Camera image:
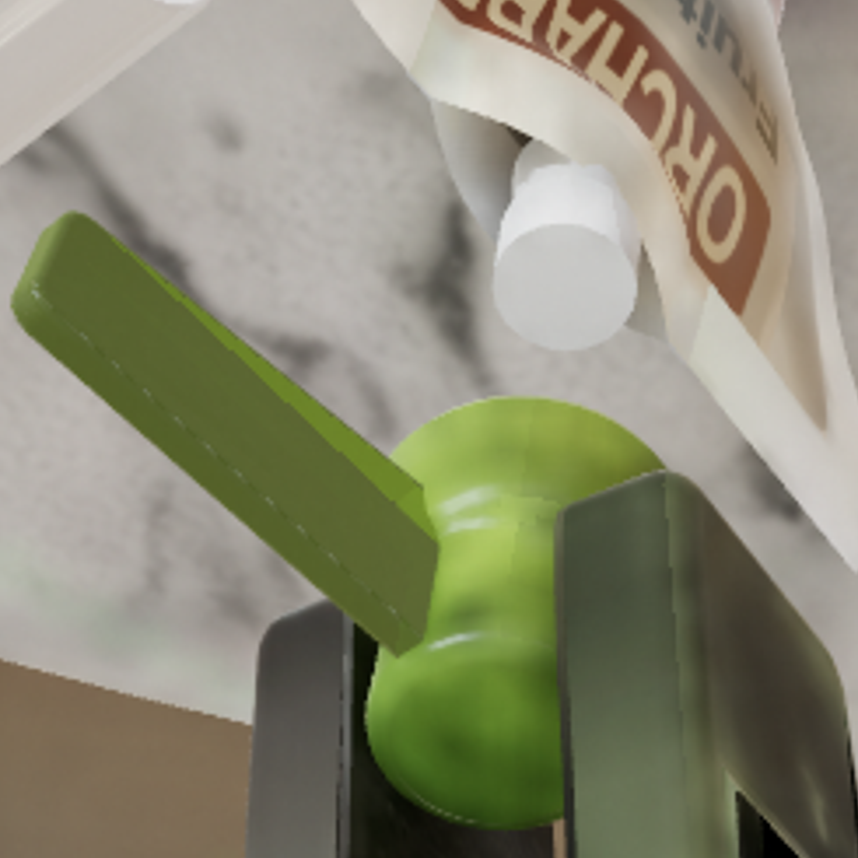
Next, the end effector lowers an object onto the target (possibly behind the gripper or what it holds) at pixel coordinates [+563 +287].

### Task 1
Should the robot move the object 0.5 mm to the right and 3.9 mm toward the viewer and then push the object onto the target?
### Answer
No. That move goes the wrong way. Tilt the object's back end 3 degrees toward the viewer, pivoting on its leading end. Move the object 0.5 mm to the right and 3.9 mm away from the viewer. Then slide it straight on.
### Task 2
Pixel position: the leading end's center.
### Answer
(533, 507)
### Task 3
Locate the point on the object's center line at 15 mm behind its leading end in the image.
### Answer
(508, 674)
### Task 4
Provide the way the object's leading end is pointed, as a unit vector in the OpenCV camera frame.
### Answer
[0.02, -0.54, 0.84]
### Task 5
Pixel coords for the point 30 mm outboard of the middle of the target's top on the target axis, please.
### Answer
(540, 528)
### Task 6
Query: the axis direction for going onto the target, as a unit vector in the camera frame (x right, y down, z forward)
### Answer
[-0.01, -0.49, 0.87]
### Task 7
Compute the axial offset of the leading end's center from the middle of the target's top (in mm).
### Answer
33.8 mm
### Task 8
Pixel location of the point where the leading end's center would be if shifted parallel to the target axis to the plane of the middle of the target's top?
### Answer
(561, 236)
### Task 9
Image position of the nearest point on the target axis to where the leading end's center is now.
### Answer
(536, 564)
